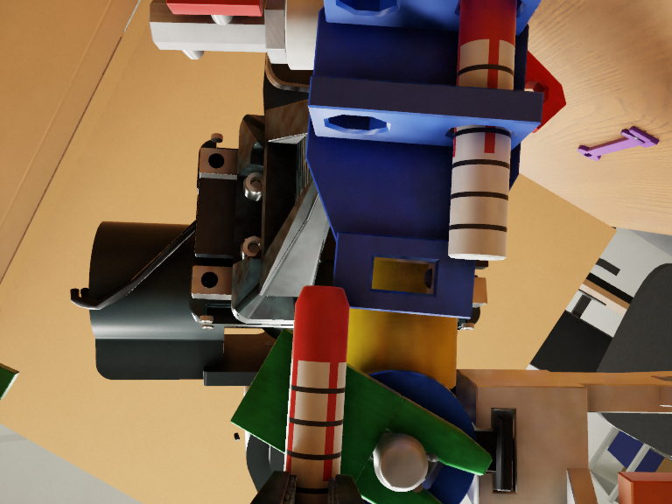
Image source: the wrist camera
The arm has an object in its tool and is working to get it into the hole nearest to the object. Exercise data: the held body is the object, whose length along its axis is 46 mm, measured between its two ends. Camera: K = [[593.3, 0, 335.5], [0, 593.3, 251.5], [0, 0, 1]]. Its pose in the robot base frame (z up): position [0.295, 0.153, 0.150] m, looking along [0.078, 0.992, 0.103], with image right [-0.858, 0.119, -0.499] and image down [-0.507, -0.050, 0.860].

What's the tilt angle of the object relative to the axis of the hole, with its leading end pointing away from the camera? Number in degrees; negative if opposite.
4
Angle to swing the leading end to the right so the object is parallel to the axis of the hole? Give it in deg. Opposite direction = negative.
1
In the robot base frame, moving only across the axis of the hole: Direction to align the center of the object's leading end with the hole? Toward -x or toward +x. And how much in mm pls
-x, 3.4 mm
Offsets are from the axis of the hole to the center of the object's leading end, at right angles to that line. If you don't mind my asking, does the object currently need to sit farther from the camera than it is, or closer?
closer
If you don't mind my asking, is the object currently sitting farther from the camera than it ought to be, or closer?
farther
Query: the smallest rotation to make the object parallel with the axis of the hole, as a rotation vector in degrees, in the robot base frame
[-3, 1, -1]
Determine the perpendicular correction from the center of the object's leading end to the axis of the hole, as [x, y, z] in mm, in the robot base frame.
[-3.4, -2.5, -2.0]
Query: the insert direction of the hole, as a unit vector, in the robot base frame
[0.45, 0.11, -0.89]
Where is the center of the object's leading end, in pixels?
(323, 286)
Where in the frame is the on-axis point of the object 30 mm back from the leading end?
(311, 474)
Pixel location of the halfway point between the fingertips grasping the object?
(311, 501)
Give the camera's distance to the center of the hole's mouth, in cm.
9.9 cm
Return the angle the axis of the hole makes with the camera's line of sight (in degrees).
75 degrees
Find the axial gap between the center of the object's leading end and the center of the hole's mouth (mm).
26.8 mm
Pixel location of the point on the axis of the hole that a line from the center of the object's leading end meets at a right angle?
(345, 288)
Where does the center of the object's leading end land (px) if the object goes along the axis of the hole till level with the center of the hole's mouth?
(335, 127)
